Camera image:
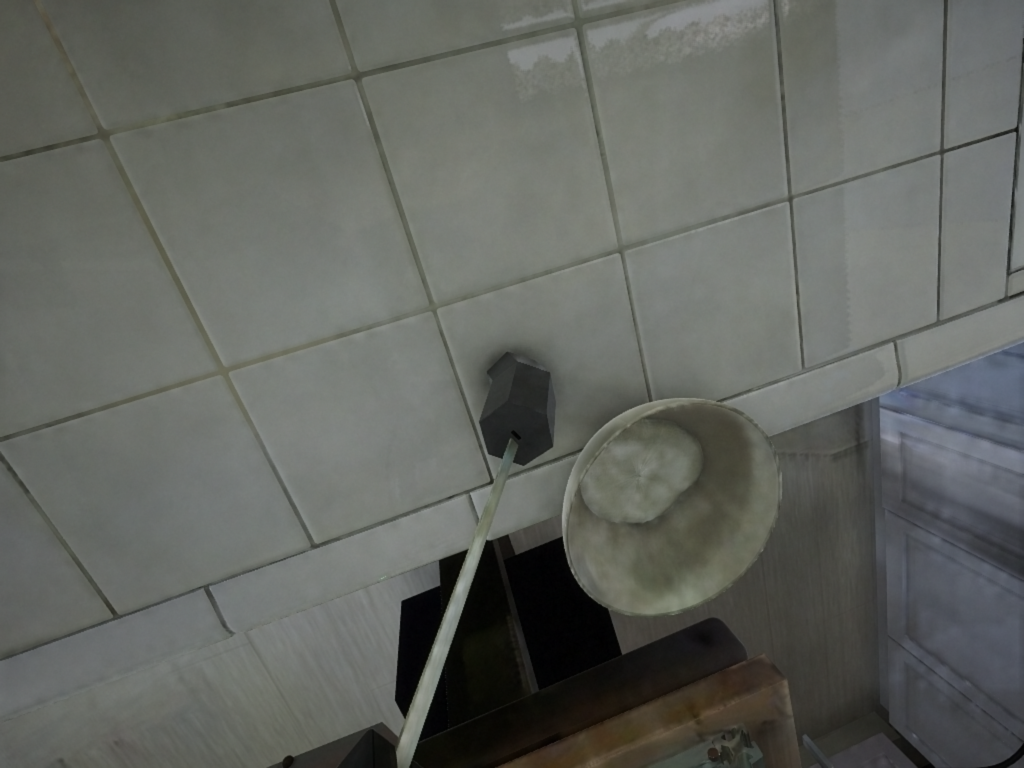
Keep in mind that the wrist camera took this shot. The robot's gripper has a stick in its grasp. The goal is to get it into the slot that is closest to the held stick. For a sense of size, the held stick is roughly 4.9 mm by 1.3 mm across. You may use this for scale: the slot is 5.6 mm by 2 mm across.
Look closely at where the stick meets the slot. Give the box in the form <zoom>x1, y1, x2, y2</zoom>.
<zoom>450, 390, 550, 490</zoom>
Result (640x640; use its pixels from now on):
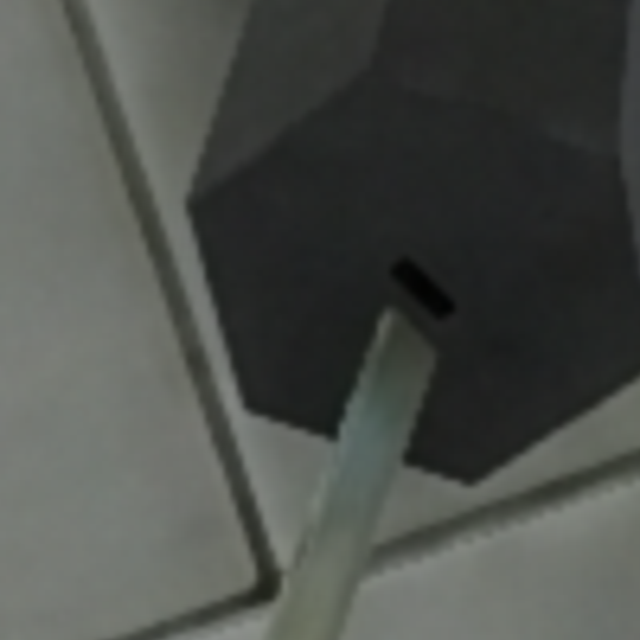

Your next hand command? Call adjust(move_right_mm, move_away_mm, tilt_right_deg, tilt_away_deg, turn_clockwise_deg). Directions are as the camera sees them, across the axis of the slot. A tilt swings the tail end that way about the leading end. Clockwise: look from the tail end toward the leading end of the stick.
adjust(0.3, -1.8, 5, -2, -2)

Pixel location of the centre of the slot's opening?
(422, 288)

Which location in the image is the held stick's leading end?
(409, 335)

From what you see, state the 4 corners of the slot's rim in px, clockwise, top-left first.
(386, 269), (407, 255), (459, 307), (438, 321)

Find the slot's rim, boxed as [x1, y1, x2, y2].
[386, 255, 459, 321]

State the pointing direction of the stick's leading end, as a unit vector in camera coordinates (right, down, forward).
[0.21, -0.48, 0.85]

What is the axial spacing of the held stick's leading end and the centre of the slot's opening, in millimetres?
3.3 mm

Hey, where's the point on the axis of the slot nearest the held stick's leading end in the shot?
(417, 315)

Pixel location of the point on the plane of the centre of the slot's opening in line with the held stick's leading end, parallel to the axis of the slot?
(414, 308)

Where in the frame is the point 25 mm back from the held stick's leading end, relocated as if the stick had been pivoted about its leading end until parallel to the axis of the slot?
(366, 564)
